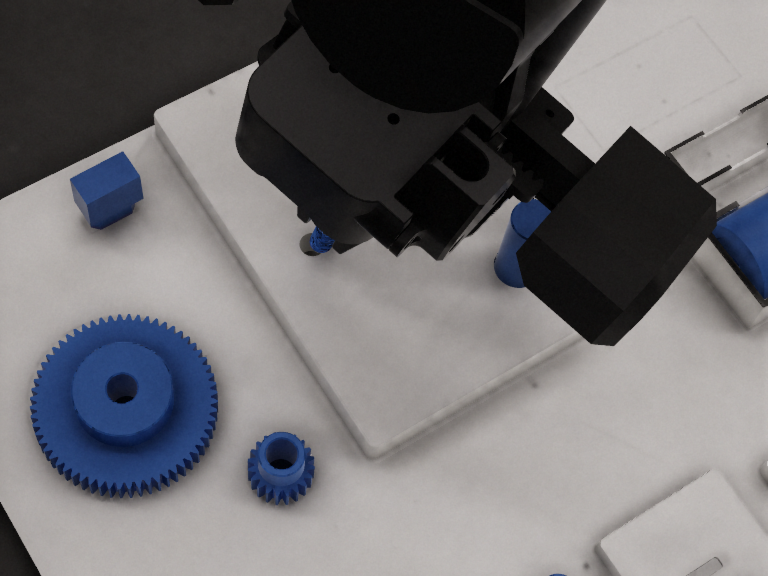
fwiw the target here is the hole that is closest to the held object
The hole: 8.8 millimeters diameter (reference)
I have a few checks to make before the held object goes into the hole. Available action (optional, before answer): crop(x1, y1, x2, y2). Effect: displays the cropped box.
crop(280, 190, 380, 290)
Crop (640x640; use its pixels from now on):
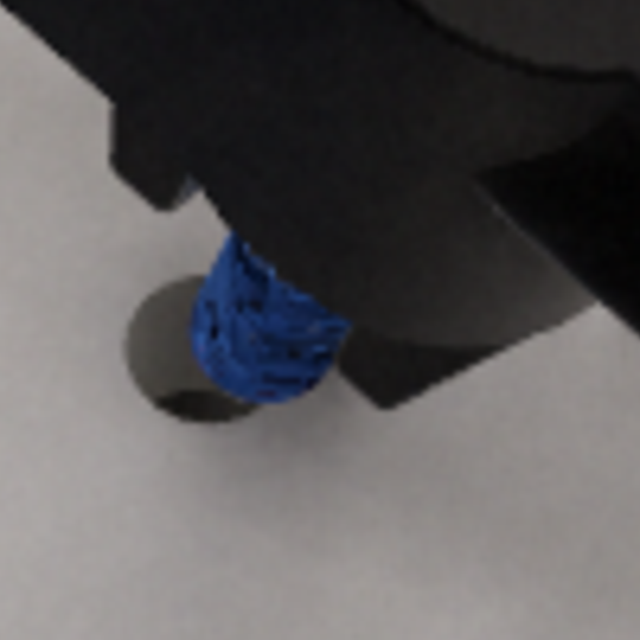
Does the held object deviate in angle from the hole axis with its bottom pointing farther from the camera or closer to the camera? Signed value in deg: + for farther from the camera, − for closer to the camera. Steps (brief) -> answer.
Bottom at (260, 340)
10 mm back along its center line: (297, 269)
If it were straight, that would be at (267, 256)
The difference has a component of 8.5 px closer to the camera
At about 16.5 px/mm, that's 8.5 / 16.5 = 0.5 mm
Its rear end leans asin(0.5 / 10) = 3° that way, so its bottom points farther from the camera
So: 3
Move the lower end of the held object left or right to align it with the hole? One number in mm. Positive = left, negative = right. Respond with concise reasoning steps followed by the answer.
Bottom at (260, 340), hole at (207, 348)
Gap along the axis ≈ 1.9 mm
Pushed straight in, it lands at (258, 355)
Its miss has a component of 52.2 px right
Scale that way ≈ 18.2 px/mm
Offset = 52.2 / 18.2 = 2.9 mm
So: 2.9
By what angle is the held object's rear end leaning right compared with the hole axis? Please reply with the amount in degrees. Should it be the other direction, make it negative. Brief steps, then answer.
Bottom at (260, 340)
10 mm back along its center line: (297, 269)
If it were straight, that would be at (267, 256)
The difference has a component of 30.3 px right
At about 18.57 px/mm, that's 30.3 / 18.57 = 1.6 mm
Its rear end leans asin(1.6 / 10) = 9° that way, so its bottom points left
So: 9
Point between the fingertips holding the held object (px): (319, 255)
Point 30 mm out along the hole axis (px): (227, 90)
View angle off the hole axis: 27°
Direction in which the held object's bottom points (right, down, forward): [-0.24, 0.36, 0.90]
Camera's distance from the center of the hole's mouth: 54.7 cm
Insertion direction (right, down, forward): [-0.08, 0.42, 0.90]
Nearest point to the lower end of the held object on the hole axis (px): (208, 332)
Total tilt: 10°
